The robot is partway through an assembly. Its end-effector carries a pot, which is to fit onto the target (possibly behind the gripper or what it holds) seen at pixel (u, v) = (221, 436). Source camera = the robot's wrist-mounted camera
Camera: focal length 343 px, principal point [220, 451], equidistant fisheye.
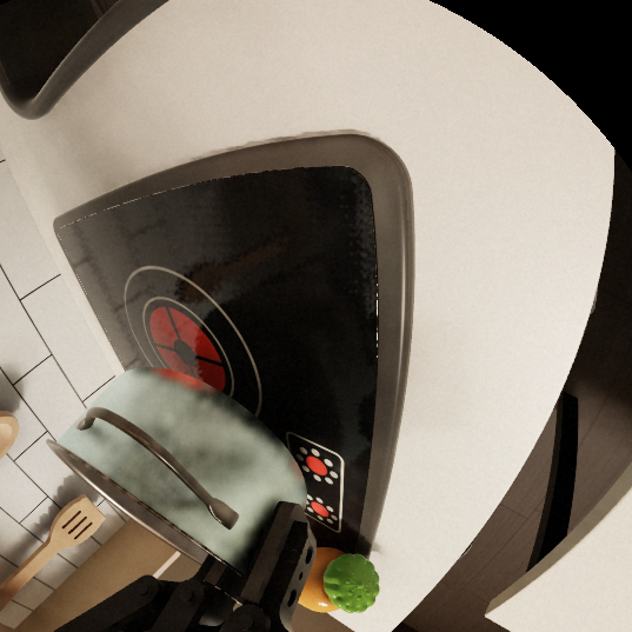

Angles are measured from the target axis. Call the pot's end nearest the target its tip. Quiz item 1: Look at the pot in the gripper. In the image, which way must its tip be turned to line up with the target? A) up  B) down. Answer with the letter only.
B
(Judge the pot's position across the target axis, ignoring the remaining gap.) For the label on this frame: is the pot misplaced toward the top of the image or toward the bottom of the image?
Top
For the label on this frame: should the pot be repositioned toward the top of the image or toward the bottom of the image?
Bottom
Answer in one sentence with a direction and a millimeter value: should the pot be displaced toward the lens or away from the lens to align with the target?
It should be displaced 23 mm away from the lens.
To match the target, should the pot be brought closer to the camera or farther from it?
Farther
